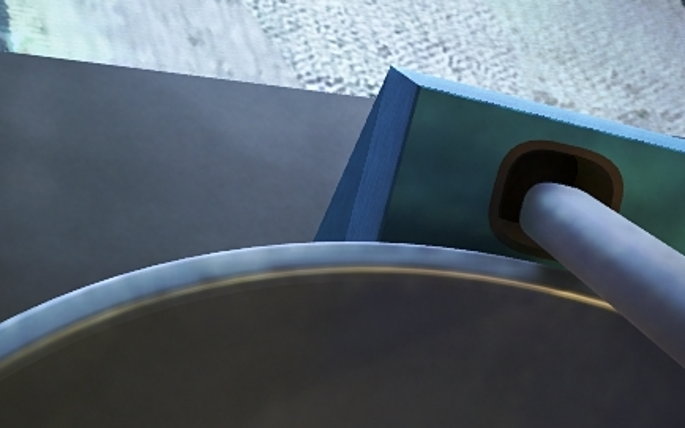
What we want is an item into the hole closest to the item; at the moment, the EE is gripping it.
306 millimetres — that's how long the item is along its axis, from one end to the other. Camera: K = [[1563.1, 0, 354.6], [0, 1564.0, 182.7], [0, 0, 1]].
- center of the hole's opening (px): [556, 201]
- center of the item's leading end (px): [555, 212]
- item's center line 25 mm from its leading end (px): [598, 250]
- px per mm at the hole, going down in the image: 6.6
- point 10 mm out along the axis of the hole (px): [572, 213]
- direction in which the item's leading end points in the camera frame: [-0.10, -0.18, 0.98]
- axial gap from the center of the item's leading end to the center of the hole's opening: 0.001 m
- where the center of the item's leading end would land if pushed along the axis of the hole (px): [554, 211]
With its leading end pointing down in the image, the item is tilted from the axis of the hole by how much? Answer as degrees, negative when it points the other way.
-1
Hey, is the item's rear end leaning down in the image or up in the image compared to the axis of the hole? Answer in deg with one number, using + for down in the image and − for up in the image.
1
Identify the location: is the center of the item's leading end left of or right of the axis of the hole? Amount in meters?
0.000 m
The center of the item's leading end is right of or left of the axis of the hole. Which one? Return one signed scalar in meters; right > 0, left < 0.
0.000
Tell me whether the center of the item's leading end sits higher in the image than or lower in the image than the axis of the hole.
lower
